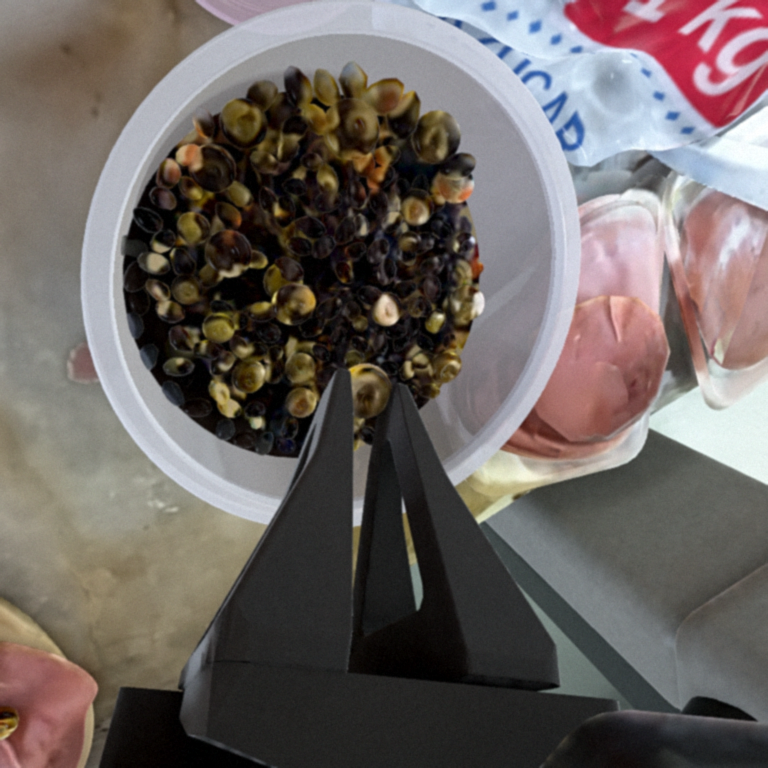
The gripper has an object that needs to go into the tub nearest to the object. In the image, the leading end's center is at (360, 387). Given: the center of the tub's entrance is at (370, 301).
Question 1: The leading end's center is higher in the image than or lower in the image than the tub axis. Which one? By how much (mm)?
Lower, 10.9 mm

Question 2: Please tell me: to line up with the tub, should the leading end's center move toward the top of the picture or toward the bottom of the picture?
Up

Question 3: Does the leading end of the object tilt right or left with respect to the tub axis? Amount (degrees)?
Right, 1.1°
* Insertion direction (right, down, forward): [-0.37, -0.31, 0.88]
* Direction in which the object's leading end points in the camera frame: [-0.35, -0.36, 0.87]
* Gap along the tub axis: 61.4 mm
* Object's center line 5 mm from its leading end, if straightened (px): (366, 392)
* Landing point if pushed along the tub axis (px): (305, 335)
